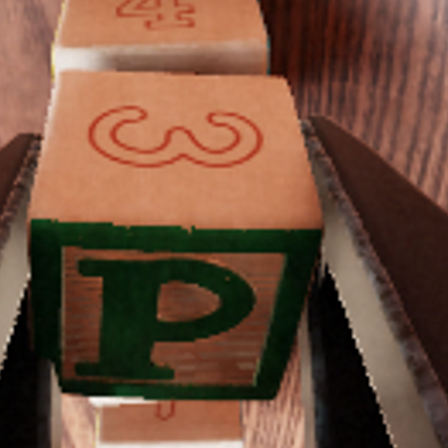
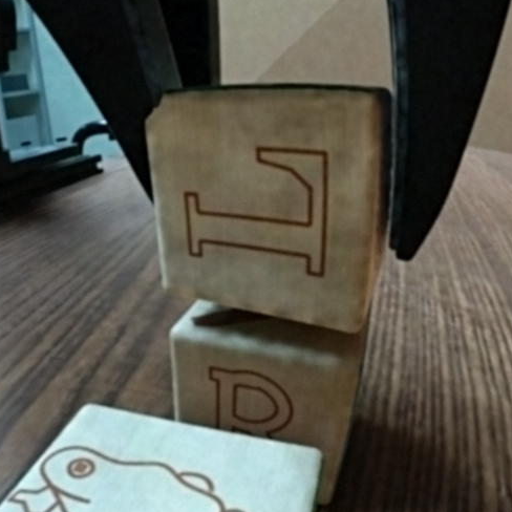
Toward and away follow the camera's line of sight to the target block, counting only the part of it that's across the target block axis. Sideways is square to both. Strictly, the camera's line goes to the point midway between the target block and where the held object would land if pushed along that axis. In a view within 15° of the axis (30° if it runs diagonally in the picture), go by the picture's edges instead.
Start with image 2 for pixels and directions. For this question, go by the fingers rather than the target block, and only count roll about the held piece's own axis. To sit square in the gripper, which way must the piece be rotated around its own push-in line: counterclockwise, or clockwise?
It must be rotated counterclockwise, by 6 degrees.

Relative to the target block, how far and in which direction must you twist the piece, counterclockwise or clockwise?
Twist it 5° counterclockwise.

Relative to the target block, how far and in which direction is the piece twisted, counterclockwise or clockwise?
It's twisted 5° clockwise.

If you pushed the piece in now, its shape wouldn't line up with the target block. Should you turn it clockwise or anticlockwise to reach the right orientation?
Turn it anticlockwise.
